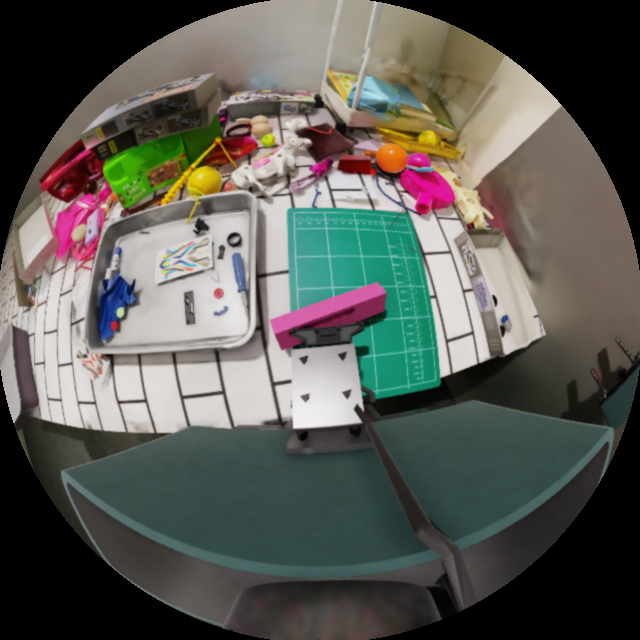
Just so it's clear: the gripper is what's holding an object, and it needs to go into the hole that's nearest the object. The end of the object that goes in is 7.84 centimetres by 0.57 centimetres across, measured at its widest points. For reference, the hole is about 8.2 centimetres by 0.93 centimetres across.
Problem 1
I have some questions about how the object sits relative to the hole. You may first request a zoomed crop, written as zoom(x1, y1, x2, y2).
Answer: zoom(270, 250, 400, 380)
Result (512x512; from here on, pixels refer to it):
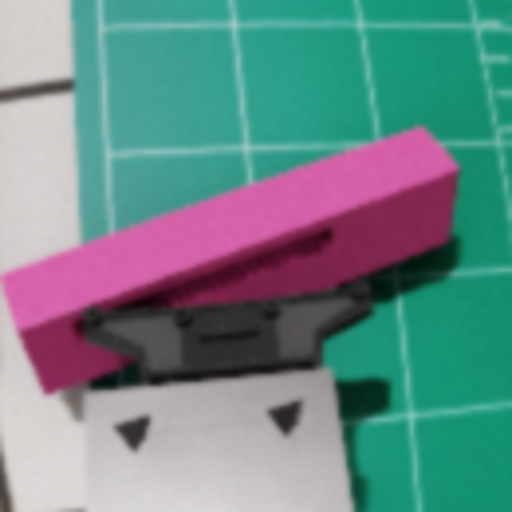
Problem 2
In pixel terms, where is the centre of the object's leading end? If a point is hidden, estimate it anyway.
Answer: (226, 299)
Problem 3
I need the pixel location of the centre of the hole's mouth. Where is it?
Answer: (207, 283)
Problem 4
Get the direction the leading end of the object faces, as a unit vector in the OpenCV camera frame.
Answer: [-0.04, -0.74, 0.67]
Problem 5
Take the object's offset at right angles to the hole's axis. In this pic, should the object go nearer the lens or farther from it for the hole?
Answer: Farther
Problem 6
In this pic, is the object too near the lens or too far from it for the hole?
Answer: Too near
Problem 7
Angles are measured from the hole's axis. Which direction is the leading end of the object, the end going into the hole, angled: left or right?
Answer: right
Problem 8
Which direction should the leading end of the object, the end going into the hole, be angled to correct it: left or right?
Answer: left
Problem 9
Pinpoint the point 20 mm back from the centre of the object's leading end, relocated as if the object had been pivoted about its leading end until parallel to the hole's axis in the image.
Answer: (255, 353)
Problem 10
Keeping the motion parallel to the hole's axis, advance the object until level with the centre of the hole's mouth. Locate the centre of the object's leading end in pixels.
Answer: (204, 261)
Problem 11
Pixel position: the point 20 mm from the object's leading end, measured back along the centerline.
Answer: (230, 358)
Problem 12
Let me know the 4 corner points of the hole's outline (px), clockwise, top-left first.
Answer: (71, 322), (332, 226), (332, 247), (78, 342)
